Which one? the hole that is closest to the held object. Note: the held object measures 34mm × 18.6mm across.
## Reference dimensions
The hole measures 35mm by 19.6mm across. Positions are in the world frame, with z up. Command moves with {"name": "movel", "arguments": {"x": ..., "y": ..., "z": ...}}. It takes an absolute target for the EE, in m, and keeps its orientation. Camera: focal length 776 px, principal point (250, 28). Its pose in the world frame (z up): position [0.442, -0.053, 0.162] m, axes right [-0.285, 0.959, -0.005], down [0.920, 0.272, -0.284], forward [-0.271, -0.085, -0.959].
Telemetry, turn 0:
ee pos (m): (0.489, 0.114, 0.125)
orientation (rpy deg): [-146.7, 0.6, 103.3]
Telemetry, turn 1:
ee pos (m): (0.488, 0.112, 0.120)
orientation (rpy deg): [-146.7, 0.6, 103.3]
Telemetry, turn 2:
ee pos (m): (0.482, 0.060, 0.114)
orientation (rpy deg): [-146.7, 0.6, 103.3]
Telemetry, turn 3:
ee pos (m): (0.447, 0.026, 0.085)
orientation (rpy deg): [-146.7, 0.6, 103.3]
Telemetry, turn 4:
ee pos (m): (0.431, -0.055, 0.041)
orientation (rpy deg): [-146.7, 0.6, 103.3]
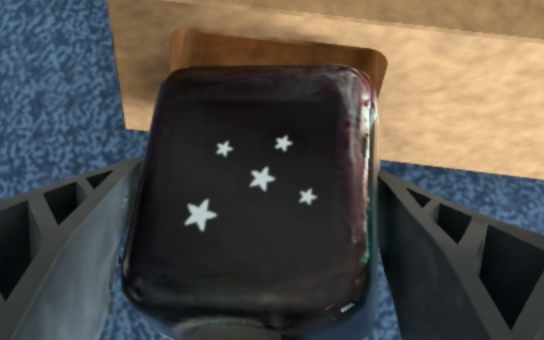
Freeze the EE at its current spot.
{"name": "movel", "arguments": {"x": 0.431, "y": -0.055, "z": 0.041}}
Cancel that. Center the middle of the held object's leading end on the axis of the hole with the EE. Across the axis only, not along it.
{"name": "movel", "arguments": {"x": 0.431, "y": -0.055, "z": 0.041}}
